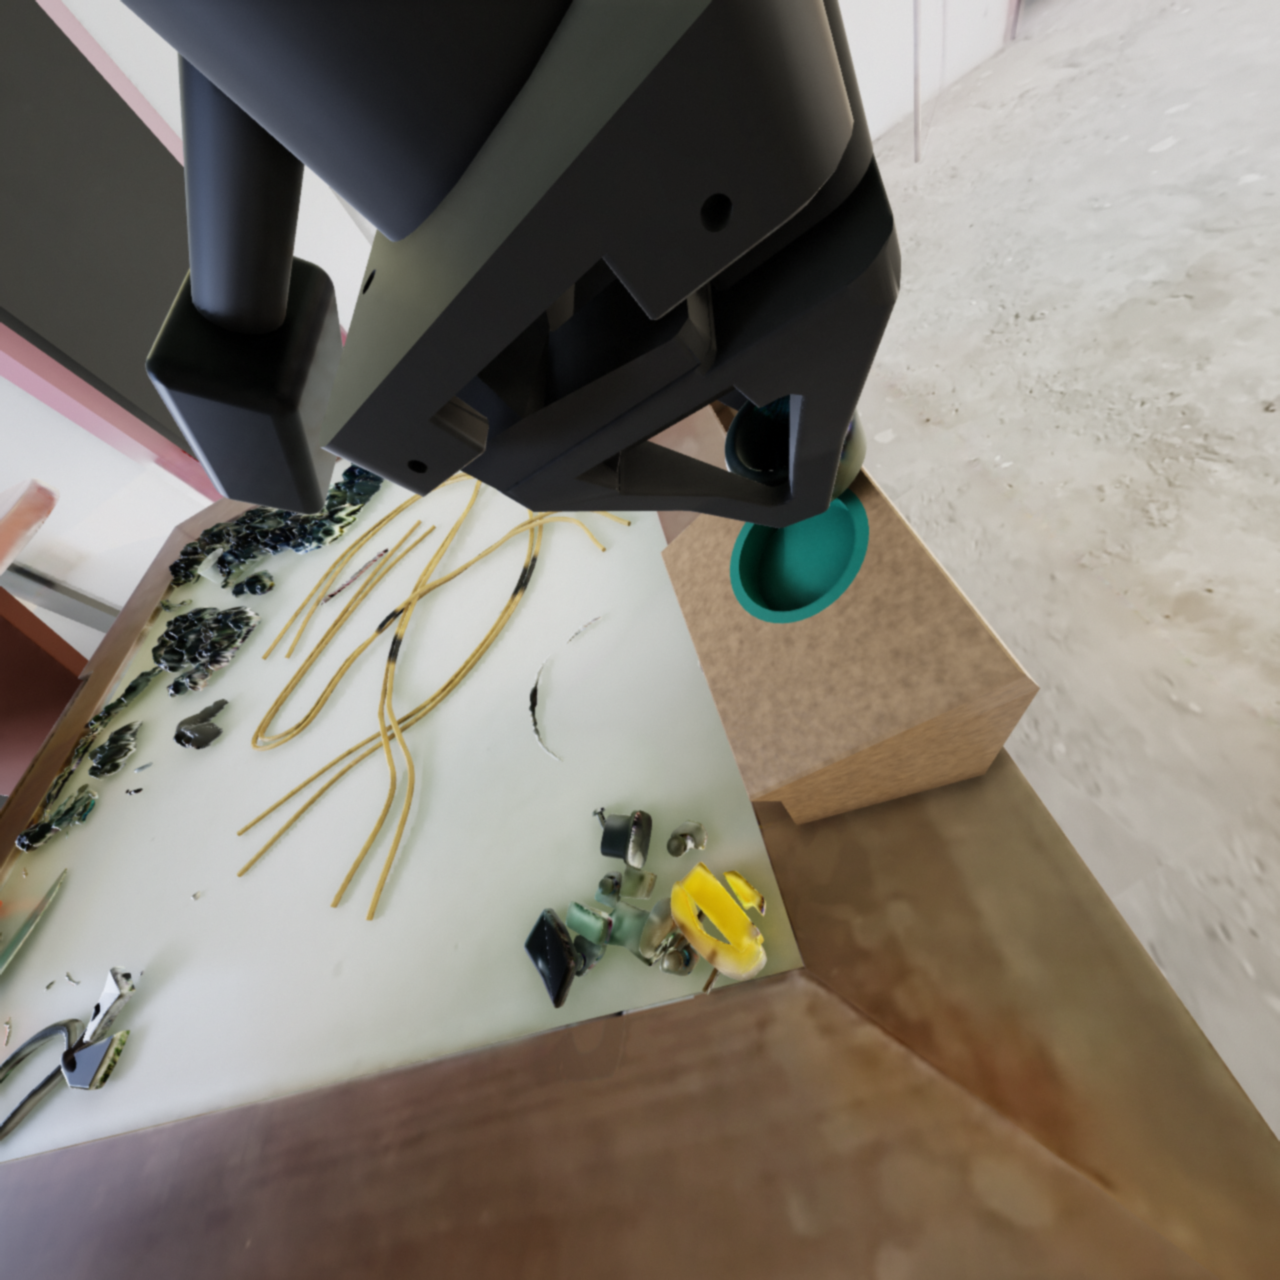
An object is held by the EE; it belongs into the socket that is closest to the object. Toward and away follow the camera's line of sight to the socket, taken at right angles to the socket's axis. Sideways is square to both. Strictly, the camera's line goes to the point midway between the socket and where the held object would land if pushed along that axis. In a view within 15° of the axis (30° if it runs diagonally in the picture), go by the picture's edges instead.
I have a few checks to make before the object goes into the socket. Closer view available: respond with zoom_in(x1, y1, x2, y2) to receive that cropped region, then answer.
zoom_in(580, 210, 1030, 660)
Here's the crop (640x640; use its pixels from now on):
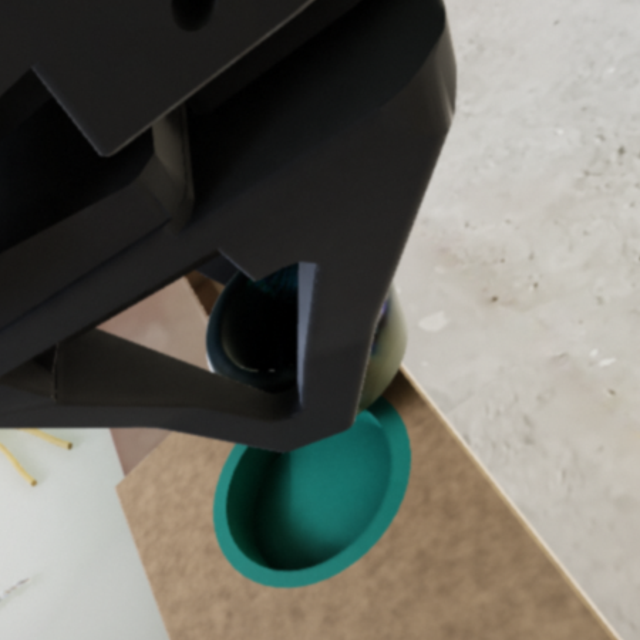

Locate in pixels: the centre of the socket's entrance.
[300, 484]

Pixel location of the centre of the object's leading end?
[315, 360]

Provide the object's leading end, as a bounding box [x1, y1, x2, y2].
[234, 282, 409, 440]

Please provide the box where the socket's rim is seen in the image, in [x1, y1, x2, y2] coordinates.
[226, 400, 391, 570]

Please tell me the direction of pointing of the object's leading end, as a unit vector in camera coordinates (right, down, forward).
[0.59, 0.26, 0.77]

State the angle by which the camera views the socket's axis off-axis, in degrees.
38°

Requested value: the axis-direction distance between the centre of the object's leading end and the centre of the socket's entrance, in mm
5.2 mm

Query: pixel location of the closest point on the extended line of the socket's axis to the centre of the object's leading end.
[287, 476]

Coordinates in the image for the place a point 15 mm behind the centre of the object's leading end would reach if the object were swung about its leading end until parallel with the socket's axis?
[276, 324]

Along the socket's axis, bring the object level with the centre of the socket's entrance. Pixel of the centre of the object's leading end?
[327, 372]

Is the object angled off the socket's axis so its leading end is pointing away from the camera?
Yes

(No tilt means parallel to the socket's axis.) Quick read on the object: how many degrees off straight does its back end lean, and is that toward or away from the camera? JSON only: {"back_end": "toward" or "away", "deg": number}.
{"back_end": "toward", "deg": 6}

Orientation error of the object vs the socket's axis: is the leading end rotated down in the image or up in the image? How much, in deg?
Down, 9°

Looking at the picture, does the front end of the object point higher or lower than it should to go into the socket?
lower
